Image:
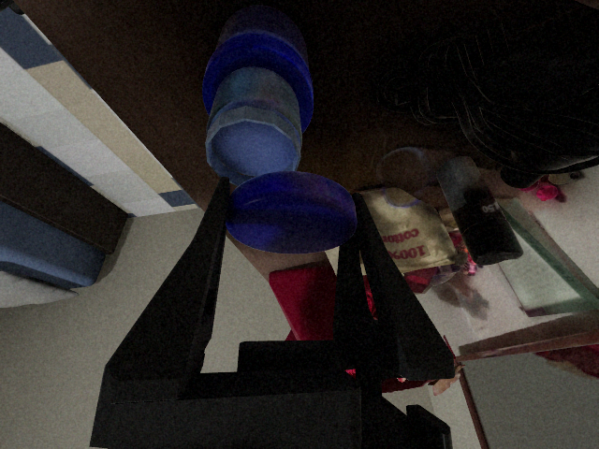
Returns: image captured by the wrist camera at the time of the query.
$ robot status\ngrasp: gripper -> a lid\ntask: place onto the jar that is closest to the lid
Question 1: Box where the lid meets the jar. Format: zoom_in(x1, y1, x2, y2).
zoom_in(130, 10, 440, 320)
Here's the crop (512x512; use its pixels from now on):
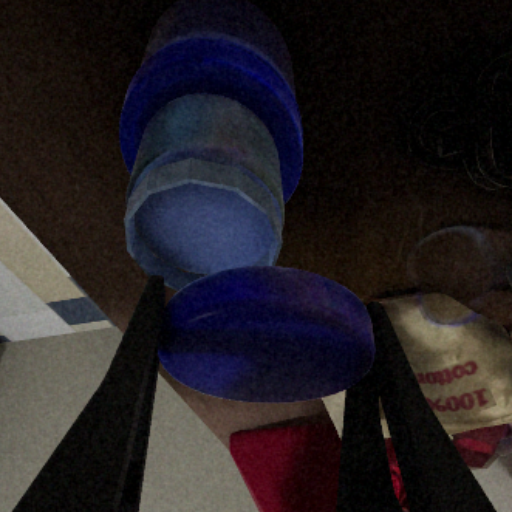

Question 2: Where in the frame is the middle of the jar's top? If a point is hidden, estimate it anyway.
(204, 247)

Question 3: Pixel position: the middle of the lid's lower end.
(266, 327)

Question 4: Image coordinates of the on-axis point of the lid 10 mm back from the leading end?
(266, 358)

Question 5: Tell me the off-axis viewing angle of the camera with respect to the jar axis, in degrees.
44°

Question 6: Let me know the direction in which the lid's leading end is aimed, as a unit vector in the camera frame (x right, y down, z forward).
[-0.02, -0.88, 0.47]

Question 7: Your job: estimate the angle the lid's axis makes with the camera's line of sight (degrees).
58°

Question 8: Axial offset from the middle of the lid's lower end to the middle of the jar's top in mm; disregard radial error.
38.1 mm

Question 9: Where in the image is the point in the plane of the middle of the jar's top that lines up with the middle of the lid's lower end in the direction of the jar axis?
(263, 236)

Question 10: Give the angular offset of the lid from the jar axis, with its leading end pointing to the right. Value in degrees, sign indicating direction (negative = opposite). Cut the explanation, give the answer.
1

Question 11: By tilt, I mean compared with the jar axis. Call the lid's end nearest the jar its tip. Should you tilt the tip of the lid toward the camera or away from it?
away

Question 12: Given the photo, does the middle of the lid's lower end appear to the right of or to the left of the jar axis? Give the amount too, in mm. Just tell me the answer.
right, 19.9 mm

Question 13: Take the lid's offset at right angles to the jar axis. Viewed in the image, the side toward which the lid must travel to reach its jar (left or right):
Left

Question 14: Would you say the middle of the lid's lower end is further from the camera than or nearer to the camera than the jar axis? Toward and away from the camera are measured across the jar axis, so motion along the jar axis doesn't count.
nearer

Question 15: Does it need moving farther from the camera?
Yes.

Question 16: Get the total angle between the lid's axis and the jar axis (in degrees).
4°
